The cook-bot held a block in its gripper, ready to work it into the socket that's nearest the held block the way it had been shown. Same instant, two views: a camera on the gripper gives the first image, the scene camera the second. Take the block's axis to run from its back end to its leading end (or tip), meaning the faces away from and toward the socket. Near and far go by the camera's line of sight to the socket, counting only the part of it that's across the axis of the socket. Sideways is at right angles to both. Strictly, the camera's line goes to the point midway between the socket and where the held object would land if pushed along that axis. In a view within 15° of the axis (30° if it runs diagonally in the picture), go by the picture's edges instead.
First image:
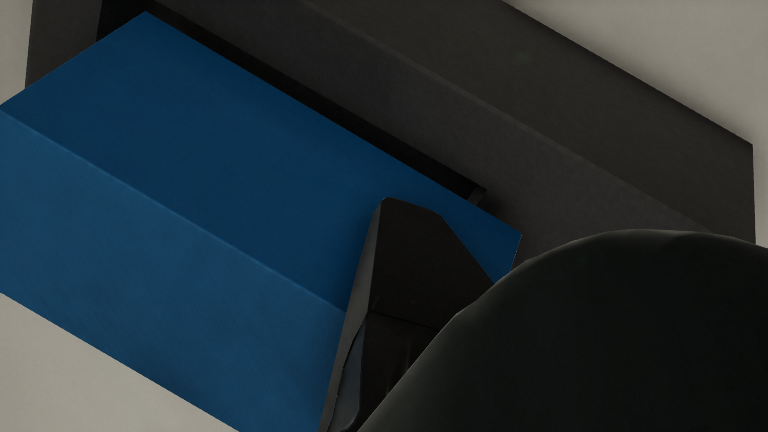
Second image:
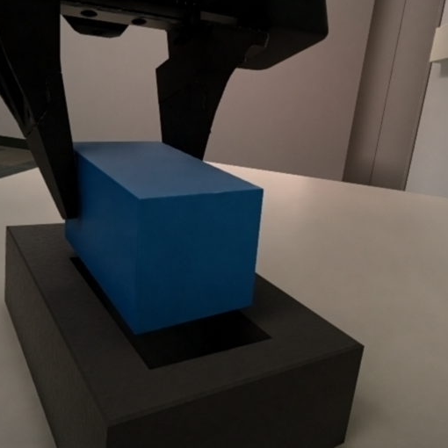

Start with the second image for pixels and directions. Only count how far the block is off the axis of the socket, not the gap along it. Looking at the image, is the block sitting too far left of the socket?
Yes

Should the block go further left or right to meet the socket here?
right

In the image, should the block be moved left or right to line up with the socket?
Right

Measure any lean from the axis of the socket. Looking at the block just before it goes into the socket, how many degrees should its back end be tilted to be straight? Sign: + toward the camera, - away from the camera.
-2.2°

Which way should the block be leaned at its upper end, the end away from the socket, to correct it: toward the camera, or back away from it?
Back away from it

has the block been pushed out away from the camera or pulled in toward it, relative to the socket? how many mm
pushed out away from the camera, 9 mm

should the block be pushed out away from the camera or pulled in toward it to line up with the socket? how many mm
pulled in toward the camera, 9 mm

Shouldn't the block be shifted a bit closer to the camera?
Yes

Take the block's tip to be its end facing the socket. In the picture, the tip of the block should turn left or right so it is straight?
left
